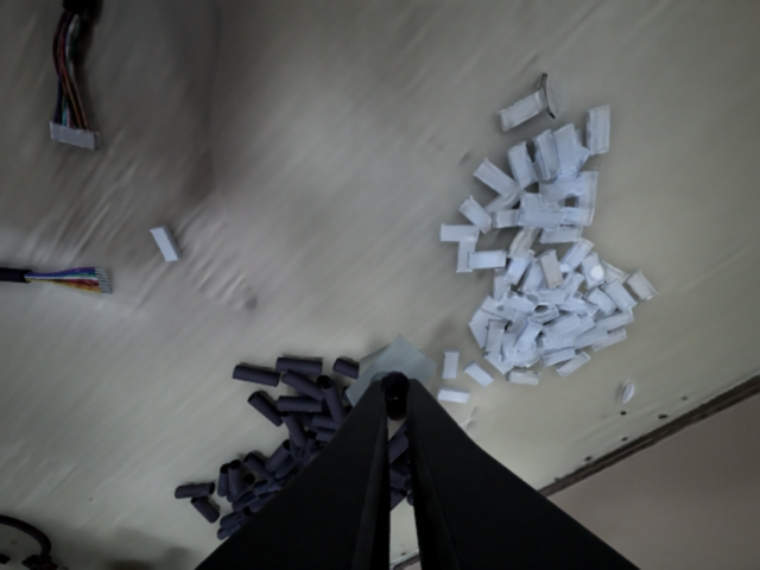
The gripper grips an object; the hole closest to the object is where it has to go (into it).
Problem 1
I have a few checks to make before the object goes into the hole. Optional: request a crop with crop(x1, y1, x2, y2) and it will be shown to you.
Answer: crop(330, 360, 470, 500)
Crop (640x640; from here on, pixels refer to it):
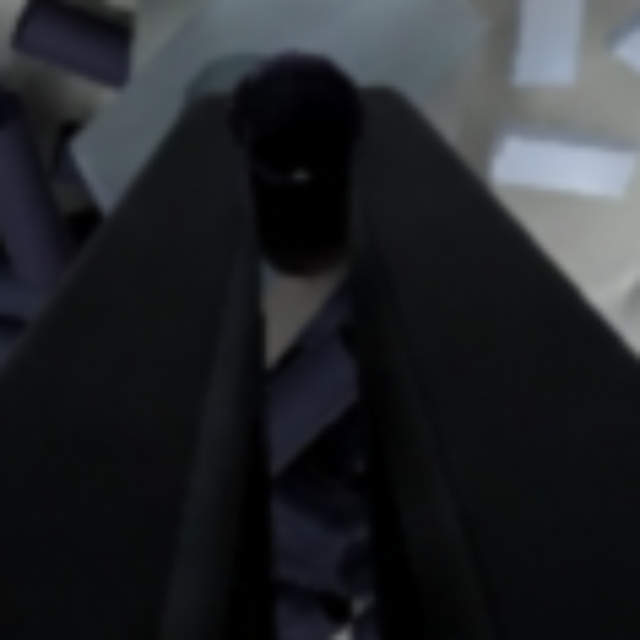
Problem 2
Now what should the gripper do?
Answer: Move the object 4 mm left and 8 mm up in the image. Then slide it straight in.
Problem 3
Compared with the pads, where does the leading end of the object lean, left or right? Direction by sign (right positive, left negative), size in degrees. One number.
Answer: 0
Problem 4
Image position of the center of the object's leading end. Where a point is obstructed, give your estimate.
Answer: [303, 220]
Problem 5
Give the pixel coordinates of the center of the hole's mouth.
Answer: [245, 116]
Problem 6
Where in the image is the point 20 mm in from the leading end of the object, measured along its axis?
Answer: [296, 119]
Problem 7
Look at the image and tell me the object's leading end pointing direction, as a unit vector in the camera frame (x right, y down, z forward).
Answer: [0.06, 0.55, 0.83]
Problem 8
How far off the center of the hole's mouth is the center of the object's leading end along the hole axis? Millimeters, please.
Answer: 8 mm
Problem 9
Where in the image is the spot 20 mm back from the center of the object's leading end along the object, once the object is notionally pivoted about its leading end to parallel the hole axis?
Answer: [303, 128]
